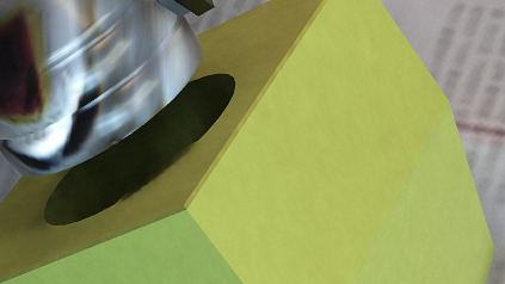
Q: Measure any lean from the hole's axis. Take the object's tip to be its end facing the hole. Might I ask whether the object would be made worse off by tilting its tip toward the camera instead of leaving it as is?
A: No
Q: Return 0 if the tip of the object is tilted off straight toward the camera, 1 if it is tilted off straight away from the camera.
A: 1
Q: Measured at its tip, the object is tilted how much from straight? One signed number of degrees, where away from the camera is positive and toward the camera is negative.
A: +3°
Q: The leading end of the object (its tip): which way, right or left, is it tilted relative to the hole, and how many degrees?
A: Left, 3°
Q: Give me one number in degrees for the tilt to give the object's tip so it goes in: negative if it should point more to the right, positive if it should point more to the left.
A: -3°
